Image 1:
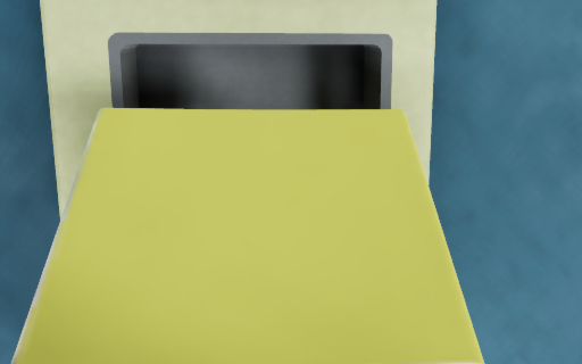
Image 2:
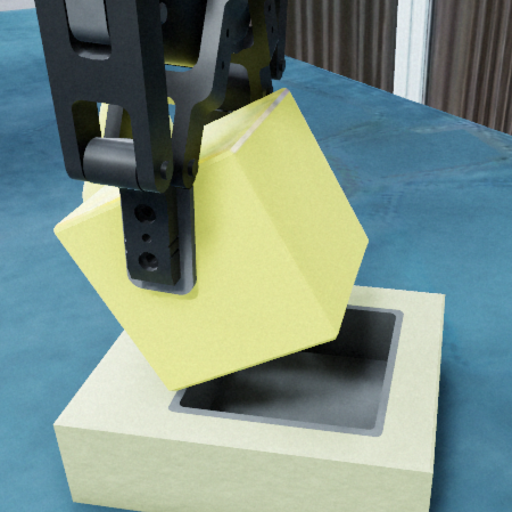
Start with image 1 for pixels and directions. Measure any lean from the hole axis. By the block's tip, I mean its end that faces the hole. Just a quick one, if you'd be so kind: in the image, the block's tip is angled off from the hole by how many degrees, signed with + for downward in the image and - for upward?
-28°
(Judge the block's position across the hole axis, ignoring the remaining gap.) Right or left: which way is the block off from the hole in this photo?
It's off to the left.
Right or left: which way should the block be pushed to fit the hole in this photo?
It should be pushed to the right.
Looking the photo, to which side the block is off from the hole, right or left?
Left
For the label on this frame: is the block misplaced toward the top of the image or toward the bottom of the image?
Bottom
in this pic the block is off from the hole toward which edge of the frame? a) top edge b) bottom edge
b
